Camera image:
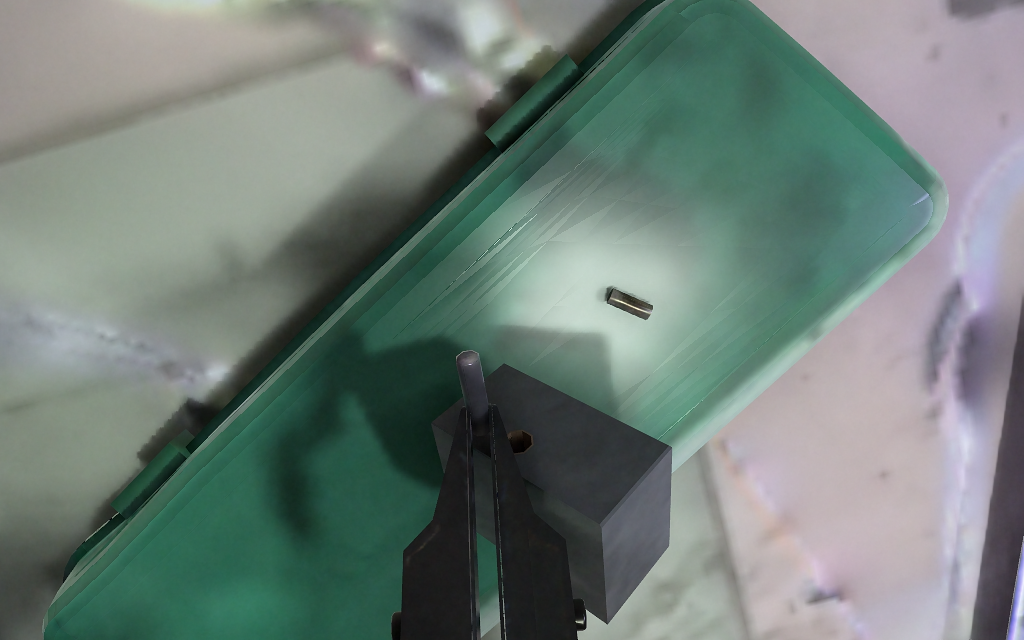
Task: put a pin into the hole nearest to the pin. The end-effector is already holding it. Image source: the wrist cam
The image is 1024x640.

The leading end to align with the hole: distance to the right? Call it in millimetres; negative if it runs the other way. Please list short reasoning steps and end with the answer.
Leading end at (481,428), hole at (517,442)
Gap along the axis ≈ 4.2 mm
Pushed straight in, it lands at (484,442)
Its miss has a component of 32.0 px to the left
Scale that way ≈ 4.67 px/mm
Offset = 32.0 / 4.67 = 6.9 mm
Answer: 6.9

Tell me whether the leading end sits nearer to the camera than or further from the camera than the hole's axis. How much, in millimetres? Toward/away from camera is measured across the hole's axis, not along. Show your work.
Leading end at (481,428), hole at (517,442)
Gap along the axis ≈ 4.2 mm
Pushed straight in, it lands at (484,442)
Its miss has a component of 5.5 px further from the camera
Scale that way ≈ 3.41 px/mm
Offset = 5.5 / 3.41 = 1.6 mm
Answer: further, 1.6 mm

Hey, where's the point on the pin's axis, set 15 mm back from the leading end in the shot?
(470,375)

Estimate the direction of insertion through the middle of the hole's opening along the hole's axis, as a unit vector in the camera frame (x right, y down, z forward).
[0.11, 0.79, 0.60]

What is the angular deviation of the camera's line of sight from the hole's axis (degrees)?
44°

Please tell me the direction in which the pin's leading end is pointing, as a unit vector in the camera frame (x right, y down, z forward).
[0.12, 0.79, 0.60]

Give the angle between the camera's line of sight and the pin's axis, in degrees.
45°

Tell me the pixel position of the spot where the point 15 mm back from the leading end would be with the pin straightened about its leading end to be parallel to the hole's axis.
(471,375)
